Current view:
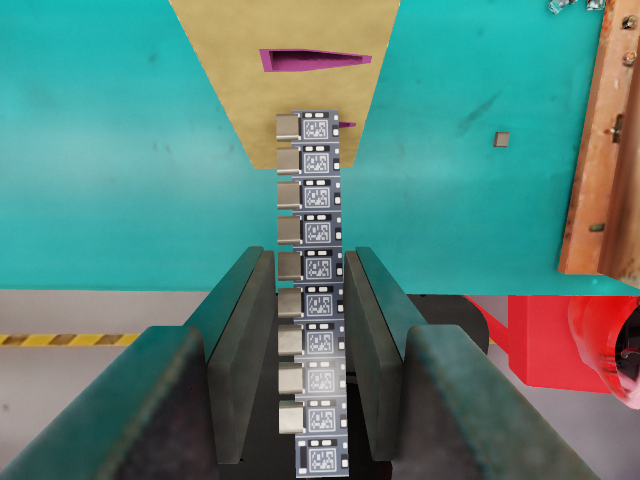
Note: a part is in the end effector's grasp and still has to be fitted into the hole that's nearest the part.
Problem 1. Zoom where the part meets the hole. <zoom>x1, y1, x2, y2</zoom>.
<zoom>80, 20, 470, 410</zoom>
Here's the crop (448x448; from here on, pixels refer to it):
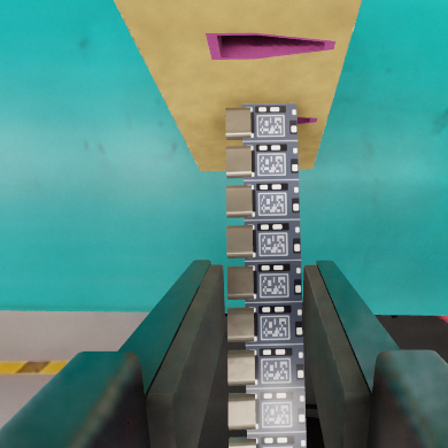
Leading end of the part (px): [261, 104]
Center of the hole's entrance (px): [271, 121]
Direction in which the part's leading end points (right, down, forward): [-0.04, -1.00, 0.09]
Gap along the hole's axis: 0.06 cm
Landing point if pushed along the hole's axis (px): [261, 102]
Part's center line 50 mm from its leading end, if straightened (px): [265, 285]

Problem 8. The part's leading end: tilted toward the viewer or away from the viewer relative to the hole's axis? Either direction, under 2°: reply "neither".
Toward

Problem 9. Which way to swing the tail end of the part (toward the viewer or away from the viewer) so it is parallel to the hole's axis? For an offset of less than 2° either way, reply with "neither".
Toward

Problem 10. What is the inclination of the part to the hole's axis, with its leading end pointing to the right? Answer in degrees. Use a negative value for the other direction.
0

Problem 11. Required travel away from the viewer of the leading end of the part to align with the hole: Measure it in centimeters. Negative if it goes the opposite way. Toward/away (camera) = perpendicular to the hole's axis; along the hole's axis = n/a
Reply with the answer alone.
0.98
